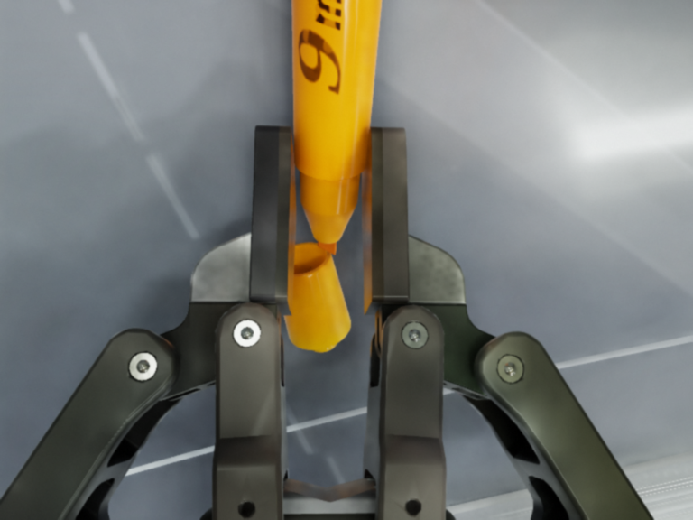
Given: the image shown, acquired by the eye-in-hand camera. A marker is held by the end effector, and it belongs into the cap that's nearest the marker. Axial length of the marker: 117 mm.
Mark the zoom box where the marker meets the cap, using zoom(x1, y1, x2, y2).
zoom(220, 130, 430, 340)
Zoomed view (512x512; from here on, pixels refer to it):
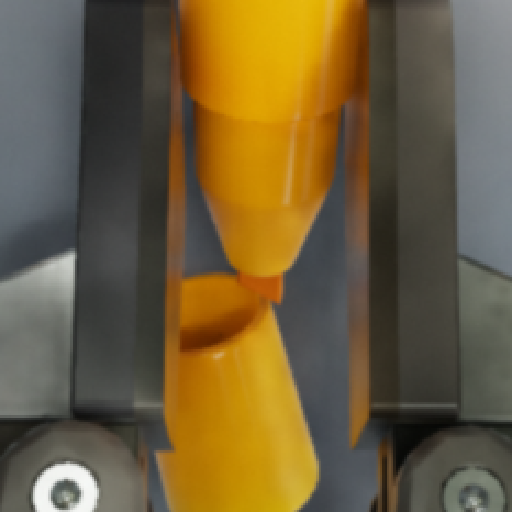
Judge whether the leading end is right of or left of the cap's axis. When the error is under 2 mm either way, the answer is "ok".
Right
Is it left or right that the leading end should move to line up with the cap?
Left
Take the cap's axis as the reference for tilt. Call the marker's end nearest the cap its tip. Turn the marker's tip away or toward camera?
toward
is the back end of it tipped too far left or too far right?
right
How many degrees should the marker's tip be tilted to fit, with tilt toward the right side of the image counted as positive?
12°
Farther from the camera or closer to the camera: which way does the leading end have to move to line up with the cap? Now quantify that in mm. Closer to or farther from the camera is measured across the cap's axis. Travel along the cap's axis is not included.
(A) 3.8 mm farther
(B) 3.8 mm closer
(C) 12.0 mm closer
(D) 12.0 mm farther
A
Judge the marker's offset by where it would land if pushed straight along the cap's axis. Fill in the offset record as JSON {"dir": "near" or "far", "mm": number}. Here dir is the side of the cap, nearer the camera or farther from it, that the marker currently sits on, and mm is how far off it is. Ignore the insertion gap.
{"dir": "near", "mm": 3.8}
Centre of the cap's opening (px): (197,313)
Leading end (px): (265,297)
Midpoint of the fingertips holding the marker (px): (268,40)
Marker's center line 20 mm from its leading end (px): (271,134)
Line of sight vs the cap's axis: 57 degrees
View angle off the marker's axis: 52 degrees
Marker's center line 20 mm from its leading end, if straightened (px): (226,130)
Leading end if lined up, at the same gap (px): (192,295)
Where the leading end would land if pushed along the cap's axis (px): (269,315)
